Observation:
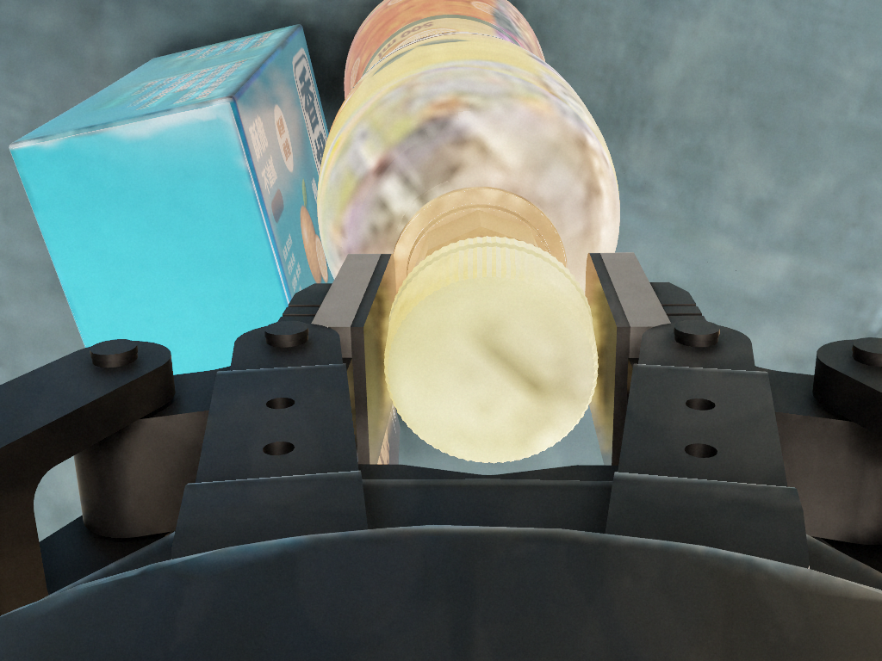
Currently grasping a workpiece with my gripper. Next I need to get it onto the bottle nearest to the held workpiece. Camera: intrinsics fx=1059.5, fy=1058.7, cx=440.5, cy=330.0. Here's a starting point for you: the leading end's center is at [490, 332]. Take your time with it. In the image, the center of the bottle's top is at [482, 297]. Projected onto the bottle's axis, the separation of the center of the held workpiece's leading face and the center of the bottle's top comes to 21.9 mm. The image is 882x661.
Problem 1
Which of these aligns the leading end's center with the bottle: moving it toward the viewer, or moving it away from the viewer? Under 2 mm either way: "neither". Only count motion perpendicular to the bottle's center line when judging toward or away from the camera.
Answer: Away
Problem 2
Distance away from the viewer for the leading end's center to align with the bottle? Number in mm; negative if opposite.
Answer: 2.7
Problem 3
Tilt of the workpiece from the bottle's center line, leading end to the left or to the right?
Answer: Right
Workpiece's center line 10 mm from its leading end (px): [489, 361]
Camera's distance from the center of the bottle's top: 18.0 cm
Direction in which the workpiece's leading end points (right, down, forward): [0.05, -0.40, 0.91]
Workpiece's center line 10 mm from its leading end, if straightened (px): [493, 359]
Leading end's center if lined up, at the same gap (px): [488, 349]
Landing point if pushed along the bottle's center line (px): [484, 282]
